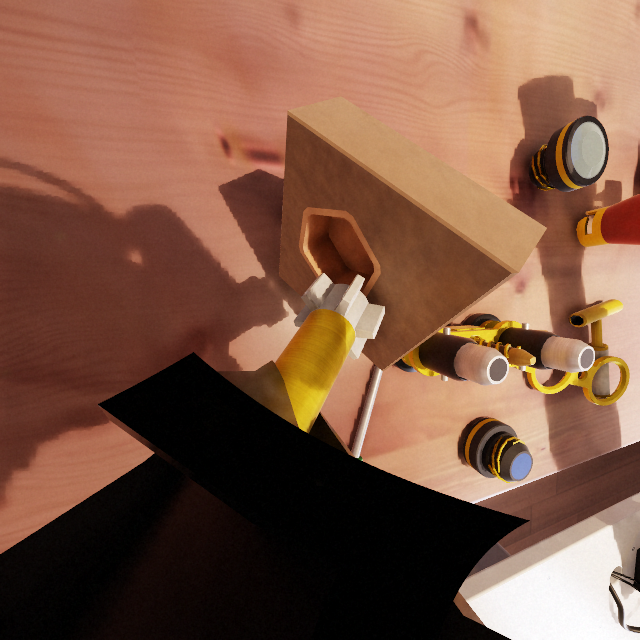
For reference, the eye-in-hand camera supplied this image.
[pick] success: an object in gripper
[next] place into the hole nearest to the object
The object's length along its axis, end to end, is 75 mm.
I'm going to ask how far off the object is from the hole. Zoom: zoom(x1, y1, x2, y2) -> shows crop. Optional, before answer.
zoom(160, 180, 470, 490)
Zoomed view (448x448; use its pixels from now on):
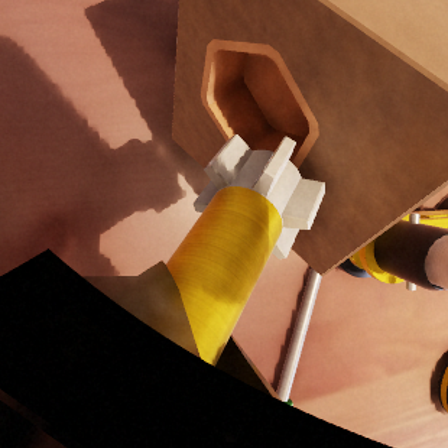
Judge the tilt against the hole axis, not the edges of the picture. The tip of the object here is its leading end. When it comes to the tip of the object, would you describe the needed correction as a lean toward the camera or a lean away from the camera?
Toward
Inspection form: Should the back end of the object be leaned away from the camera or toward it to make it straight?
The back end should be leaned 16° away from the camera.
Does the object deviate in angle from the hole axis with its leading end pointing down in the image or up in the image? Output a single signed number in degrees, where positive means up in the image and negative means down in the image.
+10
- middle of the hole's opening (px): (252, 112)
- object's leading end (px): (269, 178)
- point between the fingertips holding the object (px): (171, 312)
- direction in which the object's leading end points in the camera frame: [0.42, -0.62, 0.66]
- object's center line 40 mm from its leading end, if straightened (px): (168, 266)
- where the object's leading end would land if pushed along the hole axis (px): (284, 165)
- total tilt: 19 degrees
